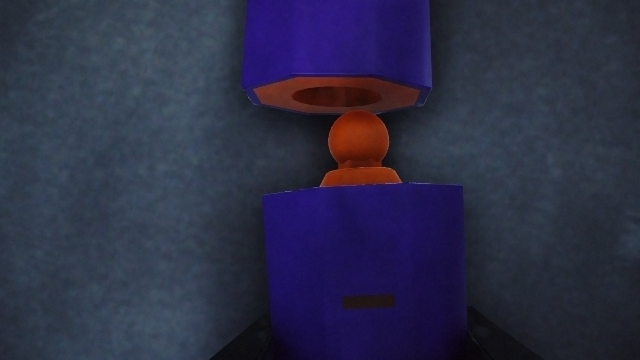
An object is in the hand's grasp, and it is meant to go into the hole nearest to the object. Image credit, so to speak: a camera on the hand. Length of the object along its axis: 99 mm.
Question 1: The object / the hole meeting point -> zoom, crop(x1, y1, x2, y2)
crop(200, 0, 520, 320)
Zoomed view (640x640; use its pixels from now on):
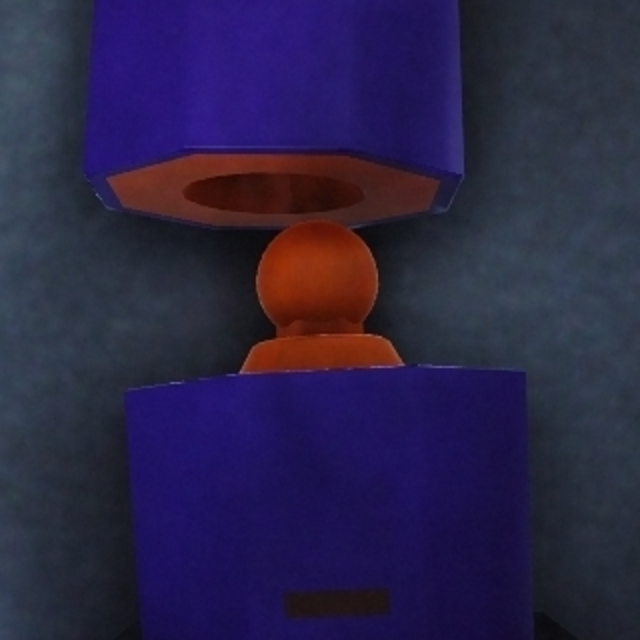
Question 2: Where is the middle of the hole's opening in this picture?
x=274, y=193
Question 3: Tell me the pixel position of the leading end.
x=314, y=221
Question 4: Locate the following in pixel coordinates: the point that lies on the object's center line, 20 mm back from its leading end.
x=325, y=442
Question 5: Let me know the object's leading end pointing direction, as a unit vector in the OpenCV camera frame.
[-0.05, -0.99, 0.10]
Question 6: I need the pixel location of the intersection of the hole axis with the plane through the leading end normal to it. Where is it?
x=273, y=229
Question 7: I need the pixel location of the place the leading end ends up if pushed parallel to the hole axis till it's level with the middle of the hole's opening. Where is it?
x=314, y=184
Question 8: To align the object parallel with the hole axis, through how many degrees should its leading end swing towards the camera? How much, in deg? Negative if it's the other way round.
0
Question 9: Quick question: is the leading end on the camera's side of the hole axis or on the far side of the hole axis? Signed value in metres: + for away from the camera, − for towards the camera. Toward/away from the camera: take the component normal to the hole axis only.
-0.004
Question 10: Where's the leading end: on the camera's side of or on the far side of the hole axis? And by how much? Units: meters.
0.004 m to the camera's side
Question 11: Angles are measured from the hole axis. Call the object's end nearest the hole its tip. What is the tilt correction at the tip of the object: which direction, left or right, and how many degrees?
Right, 4°
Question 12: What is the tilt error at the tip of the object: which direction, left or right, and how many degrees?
Left, 4°
